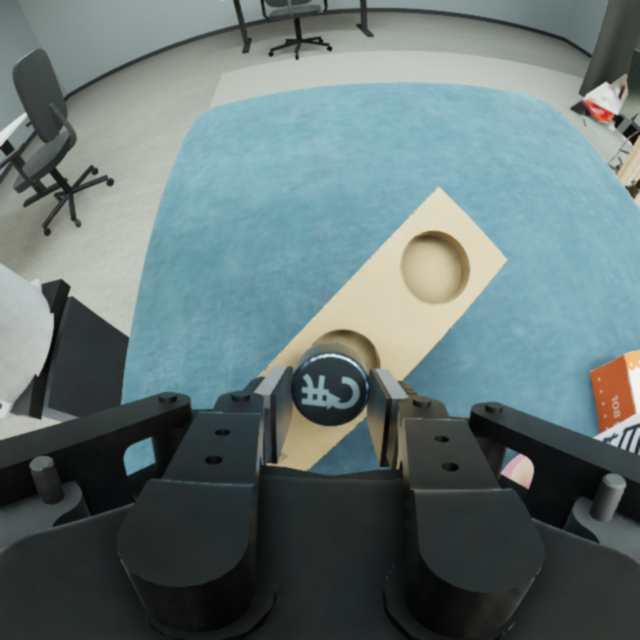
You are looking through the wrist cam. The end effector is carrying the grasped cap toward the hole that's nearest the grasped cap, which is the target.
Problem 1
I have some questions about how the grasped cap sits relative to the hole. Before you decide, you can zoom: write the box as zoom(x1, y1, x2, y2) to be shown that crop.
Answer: zoom(240, 300, 400, 460)
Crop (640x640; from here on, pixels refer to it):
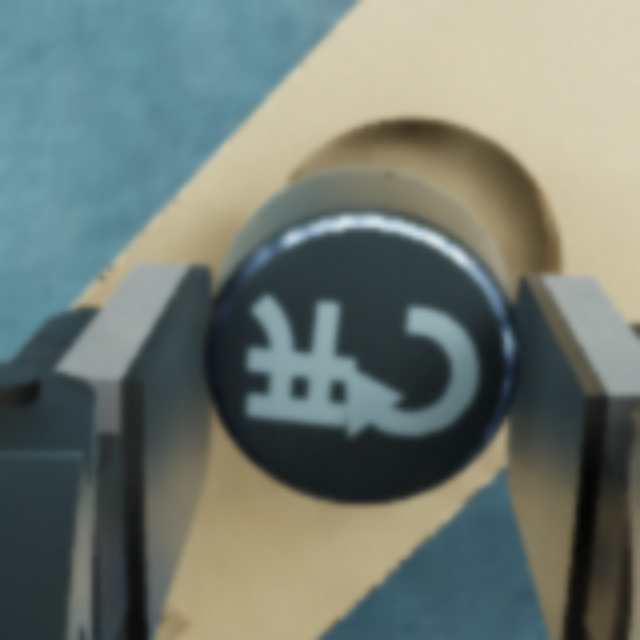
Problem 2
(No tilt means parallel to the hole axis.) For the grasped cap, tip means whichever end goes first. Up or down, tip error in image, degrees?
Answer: Up 2.9°
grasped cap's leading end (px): (363, 308)
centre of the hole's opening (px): (410, 270)
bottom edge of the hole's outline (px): (408, 416)
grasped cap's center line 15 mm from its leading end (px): (362, 353)
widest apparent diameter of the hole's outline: 306 px
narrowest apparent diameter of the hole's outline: 296 px
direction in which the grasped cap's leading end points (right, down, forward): [0.04, -0.11, 0.99]
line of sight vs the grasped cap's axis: 16.6°
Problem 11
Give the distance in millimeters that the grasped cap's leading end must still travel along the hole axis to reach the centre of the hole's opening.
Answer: Hard to tell from nearly end-on: roughly 12 to 28 mm. A look from the side would help.
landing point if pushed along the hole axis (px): (362, 272)
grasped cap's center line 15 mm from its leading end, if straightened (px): (364, 346)
